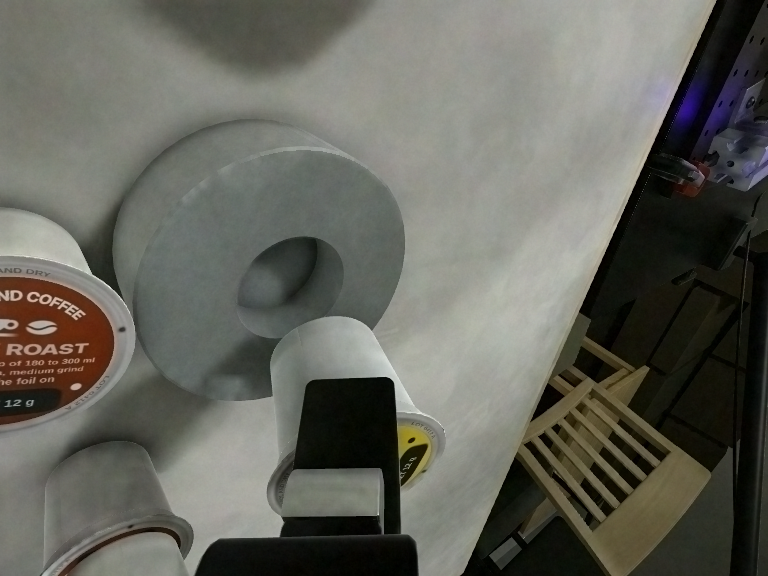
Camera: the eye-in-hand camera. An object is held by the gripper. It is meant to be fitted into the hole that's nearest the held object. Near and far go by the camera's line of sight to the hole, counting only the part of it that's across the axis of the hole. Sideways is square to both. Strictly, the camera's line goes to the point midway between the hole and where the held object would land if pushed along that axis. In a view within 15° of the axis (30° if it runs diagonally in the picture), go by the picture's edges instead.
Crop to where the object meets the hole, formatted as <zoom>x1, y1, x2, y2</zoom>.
<zoom>170, 190, 430, 450</zoom>
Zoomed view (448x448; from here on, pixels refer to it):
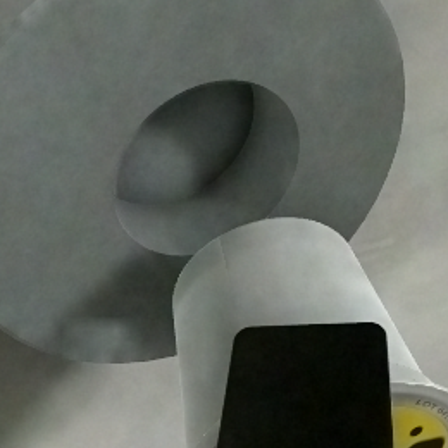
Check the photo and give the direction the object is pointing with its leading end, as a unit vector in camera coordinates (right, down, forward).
[-0.33, -0.61, 0.72]
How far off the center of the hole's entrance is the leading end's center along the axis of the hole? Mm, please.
17.9 mm
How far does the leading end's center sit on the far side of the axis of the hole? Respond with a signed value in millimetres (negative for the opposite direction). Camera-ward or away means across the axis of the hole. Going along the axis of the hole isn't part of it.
16.4
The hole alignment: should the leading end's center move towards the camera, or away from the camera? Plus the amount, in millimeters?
16.4 mm towards
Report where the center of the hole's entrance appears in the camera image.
x=212, y=172
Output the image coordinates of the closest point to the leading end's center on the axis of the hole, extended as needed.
x=254, y=219
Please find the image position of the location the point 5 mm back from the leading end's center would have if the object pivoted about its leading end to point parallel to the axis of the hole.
x=278, y=299
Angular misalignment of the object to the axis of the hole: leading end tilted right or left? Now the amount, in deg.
16° right
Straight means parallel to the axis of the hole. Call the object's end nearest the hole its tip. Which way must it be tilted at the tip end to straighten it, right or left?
left
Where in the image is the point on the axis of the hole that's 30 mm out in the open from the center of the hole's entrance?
x=287, y=256
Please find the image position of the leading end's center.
x=265, y=284
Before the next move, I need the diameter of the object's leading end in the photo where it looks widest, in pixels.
188
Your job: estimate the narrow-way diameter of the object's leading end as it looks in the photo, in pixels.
123
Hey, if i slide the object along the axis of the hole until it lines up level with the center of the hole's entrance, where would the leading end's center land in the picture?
x=225, y=235
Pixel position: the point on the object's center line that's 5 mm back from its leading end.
x=271, y=302
